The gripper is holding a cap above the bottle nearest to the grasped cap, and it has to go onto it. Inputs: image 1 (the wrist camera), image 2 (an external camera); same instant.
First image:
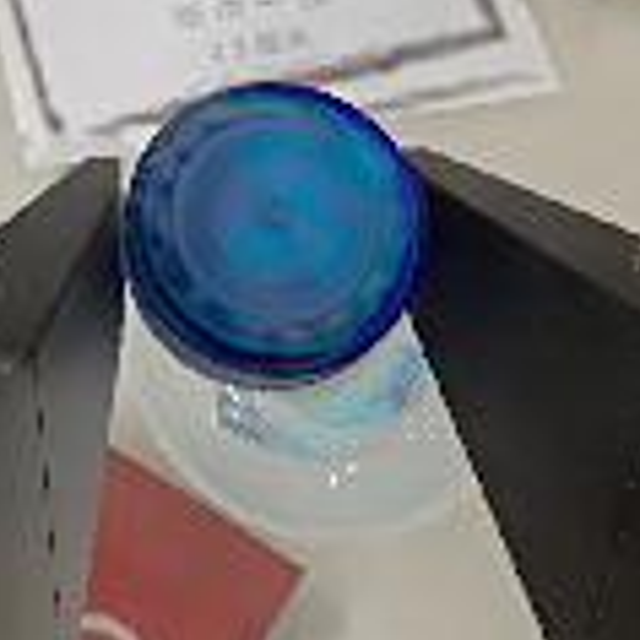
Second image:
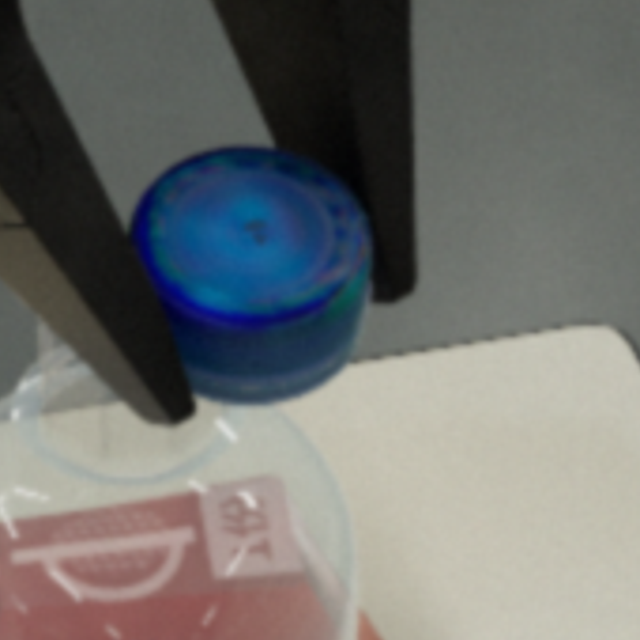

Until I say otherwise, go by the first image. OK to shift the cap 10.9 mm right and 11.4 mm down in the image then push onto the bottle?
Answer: No. Tilt the cap's tail end 6° left and 12° down in the image, pivoting on its leading end. Then make that move, and push it straight on.
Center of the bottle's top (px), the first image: (351, 345)
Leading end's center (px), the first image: (259, 250)
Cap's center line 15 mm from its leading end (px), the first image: (276, 218)
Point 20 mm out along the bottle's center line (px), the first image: (373, 364)
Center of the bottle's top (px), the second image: (132, 331)
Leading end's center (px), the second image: (245, 311)
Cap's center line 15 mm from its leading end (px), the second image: (250, 235)
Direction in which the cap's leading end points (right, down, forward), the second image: [-0.04, 0.51, 0.86]
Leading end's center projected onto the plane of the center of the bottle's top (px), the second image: (245, 347)
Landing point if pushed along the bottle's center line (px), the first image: (259, 251)
